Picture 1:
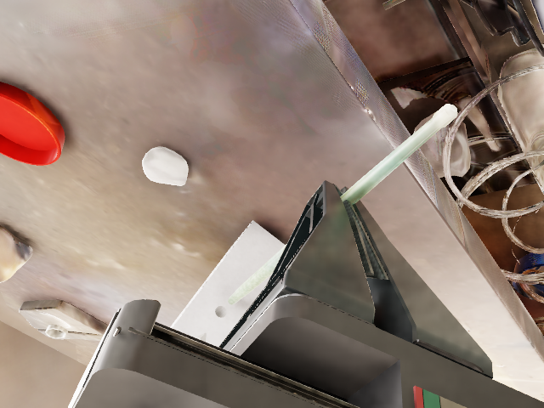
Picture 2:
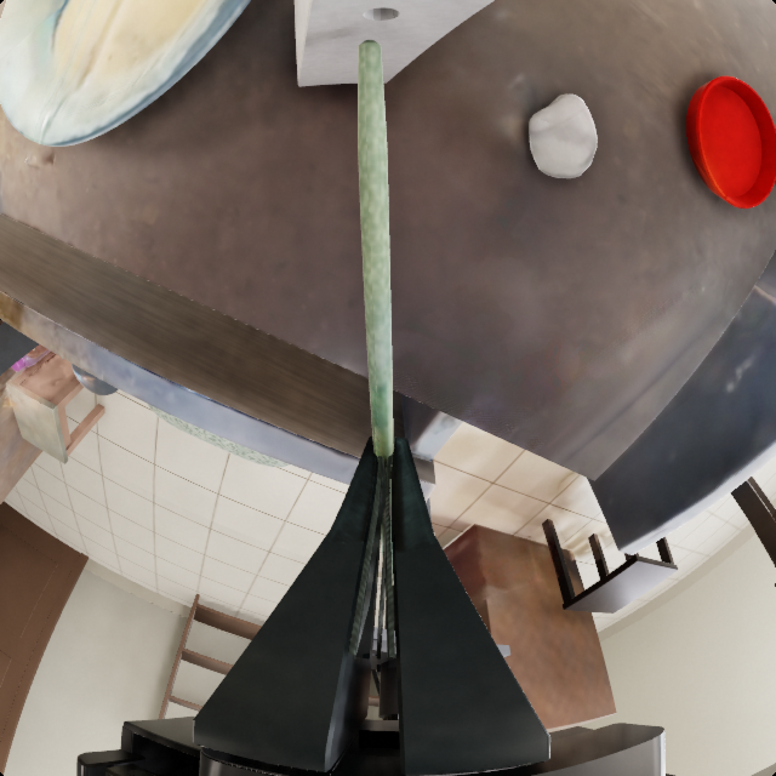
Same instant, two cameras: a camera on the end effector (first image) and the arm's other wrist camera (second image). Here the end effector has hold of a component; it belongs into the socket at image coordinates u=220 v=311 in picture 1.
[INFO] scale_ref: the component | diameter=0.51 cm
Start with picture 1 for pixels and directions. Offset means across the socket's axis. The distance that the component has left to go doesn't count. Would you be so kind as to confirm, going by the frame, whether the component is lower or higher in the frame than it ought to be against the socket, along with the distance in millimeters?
Higher, 5 mm
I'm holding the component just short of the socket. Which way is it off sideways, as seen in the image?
Right.
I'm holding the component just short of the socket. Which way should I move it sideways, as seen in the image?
Left.
